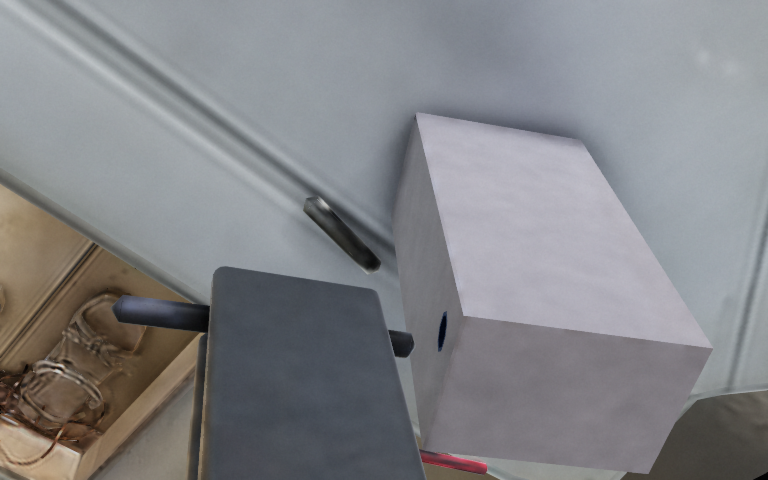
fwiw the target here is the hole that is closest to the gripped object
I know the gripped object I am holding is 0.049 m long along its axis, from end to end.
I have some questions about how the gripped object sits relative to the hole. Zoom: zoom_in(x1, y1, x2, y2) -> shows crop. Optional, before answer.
zoom_in(370, 270, 500, 400)
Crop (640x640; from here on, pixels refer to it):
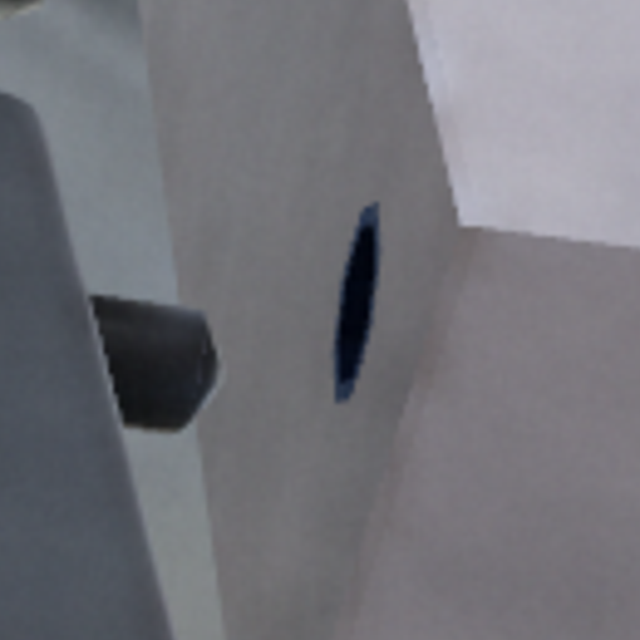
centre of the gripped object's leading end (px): (229, 377)
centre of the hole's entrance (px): (356, 303)
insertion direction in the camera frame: [0.98, 0.14, 0.16]
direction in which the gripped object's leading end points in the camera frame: [0.95, 0.16, 0.27]
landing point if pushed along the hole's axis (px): (398, 398)
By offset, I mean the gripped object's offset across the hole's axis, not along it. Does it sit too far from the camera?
No.
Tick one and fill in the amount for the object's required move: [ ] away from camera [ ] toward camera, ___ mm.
Away from camera, 7.4 mm
